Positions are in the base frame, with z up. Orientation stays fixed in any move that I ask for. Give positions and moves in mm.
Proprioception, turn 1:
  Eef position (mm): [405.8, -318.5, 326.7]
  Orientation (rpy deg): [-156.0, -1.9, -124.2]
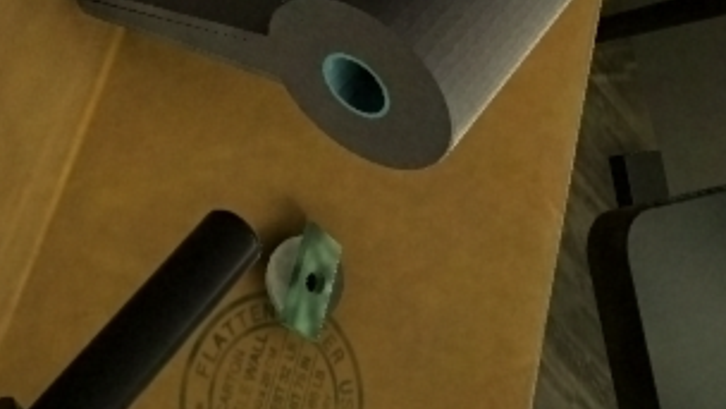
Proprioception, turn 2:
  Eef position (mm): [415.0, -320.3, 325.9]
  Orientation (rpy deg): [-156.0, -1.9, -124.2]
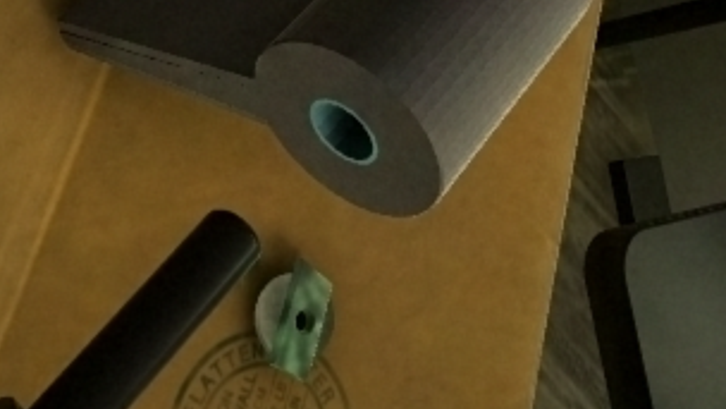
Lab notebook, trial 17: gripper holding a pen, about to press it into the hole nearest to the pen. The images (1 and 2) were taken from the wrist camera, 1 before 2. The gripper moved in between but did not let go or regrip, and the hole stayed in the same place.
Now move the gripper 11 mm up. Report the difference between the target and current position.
[0.0, 0.0, 11.0]
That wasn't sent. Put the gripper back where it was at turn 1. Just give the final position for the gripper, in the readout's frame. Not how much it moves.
[405.8, -318.5, 326.7]
